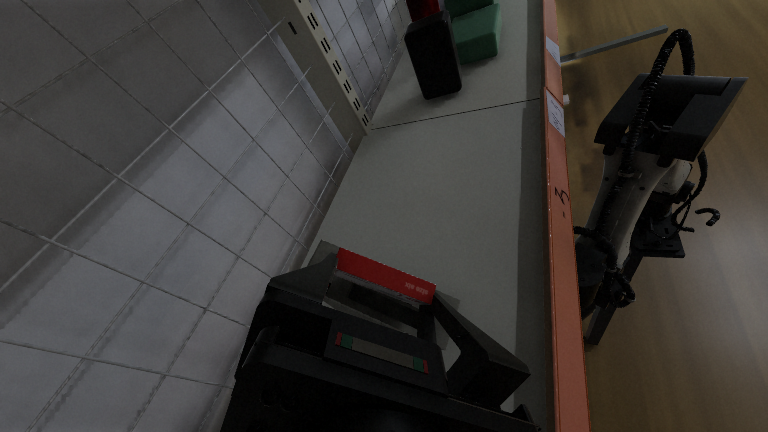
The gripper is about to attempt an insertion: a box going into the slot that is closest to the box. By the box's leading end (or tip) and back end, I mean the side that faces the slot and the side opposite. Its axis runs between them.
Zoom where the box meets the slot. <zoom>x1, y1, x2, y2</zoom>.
<zoom>270, 150, 500, 380</zoom>
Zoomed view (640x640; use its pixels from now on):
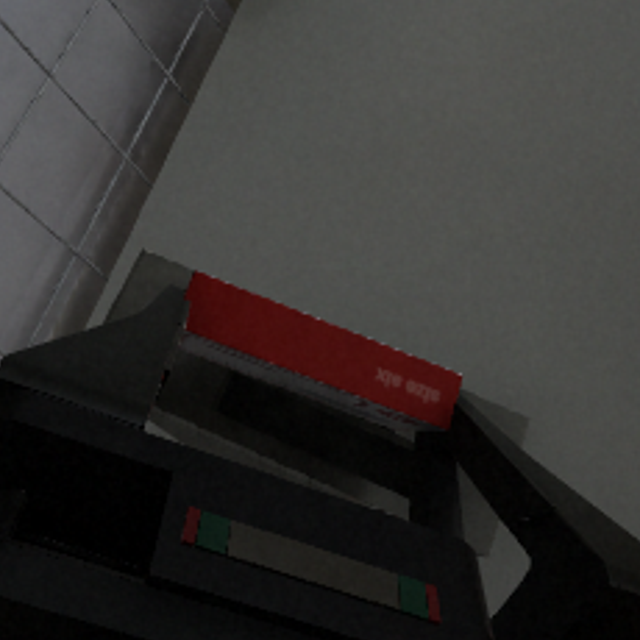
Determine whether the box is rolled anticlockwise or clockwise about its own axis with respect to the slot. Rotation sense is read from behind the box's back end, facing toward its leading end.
anticlockwise
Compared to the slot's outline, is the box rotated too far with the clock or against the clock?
against
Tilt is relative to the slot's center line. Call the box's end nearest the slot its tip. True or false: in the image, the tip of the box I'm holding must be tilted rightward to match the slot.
True
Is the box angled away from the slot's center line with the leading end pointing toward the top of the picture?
yes
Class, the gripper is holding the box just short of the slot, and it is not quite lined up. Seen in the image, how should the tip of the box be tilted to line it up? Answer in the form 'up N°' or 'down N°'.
down 3.8°
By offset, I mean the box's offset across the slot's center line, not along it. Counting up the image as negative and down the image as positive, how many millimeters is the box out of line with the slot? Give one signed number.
-17.7 mm
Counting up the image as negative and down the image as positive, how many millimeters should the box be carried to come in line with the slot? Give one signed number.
+17.7 mm
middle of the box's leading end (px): (288, 363)
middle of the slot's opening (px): (334, 435)
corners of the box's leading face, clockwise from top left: (181, 294), (407, 382), (394, 430), (161, 342)
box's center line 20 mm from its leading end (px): (306, 357)
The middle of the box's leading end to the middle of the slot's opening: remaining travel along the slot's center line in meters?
Unclear from nearly end-on: probably 0.0000 to 0.0220 m. A look from the side would help.
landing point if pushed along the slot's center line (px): (287, 367)
